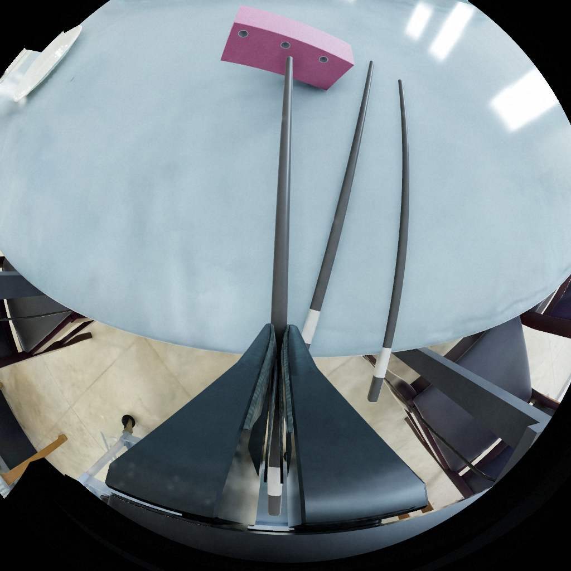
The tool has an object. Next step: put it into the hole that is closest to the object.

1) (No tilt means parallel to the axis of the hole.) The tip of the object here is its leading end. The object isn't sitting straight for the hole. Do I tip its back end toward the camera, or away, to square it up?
Away

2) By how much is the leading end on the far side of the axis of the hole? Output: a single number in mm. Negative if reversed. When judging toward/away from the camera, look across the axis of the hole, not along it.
+2.6

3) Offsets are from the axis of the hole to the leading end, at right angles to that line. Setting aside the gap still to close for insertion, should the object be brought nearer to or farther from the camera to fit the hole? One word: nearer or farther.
nearer

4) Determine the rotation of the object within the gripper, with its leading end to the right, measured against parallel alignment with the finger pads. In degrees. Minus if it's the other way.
+0.1
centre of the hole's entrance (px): (285, 45)
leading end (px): (289, 57)
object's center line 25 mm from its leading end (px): (288, 79)
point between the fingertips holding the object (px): (278, 336)
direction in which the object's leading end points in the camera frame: [0.03, -1.00, 0.03]
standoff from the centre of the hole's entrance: 11.9 mm
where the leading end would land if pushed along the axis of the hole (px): (289, 48)
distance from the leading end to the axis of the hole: 4.0 mm
